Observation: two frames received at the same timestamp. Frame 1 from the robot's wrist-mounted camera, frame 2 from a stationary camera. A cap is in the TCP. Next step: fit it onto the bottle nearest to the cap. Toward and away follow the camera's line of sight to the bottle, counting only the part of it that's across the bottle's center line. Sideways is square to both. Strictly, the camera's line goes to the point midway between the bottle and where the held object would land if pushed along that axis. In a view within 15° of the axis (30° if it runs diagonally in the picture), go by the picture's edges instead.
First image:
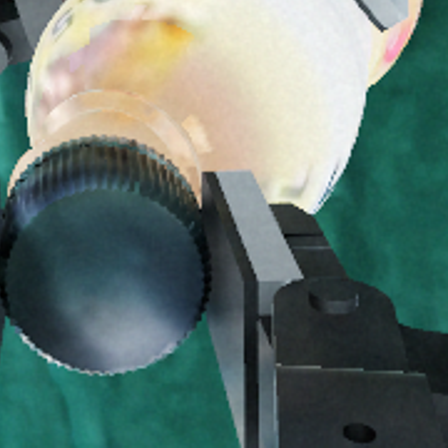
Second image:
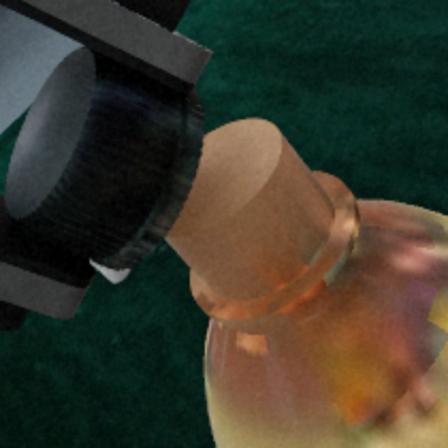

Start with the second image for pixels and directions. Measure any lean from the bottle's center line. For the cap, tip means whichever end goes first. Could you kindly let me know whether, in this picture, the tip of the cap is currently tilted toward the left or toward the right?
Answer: The tip is tilted toward the right.
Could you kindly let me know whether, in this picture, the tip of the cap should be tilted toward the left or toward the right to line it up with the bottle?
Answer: The tip should be tilted toward the left.
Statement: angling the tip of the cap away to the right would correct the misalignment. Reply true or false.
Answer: false
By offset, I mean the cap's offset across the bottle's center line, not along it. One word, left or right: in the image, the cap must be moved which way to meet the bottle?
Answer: right
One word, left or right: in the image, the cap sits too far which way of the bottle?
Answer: left
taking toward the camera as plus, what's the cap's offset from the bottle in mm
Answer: +2.2 mm
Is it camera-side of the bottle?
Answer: Yes.
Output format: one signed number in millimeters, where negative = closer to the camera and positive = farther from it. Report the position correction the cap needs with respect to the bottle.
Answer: 2.2
